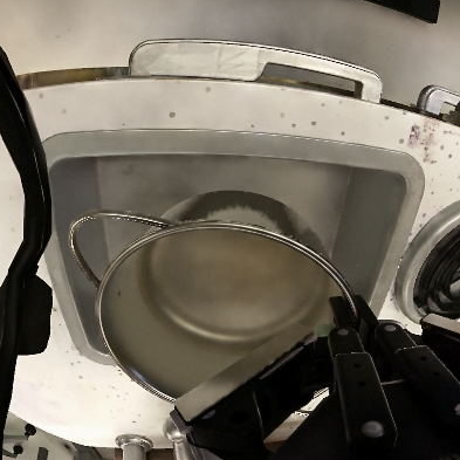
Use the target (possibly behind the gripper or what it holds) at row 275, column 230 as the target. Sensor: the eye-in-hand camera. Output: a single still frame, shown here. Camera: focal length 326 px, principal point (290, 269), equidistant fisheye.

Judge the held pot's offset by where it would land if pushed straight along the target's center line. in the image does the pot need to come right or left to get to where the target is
left
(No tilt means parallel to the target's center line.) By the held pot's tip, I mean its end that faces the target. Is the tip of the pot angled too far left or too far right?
Too far right
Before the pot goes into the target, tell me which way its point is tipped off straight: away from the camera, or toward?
Away
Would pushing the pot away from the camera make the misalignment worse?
No
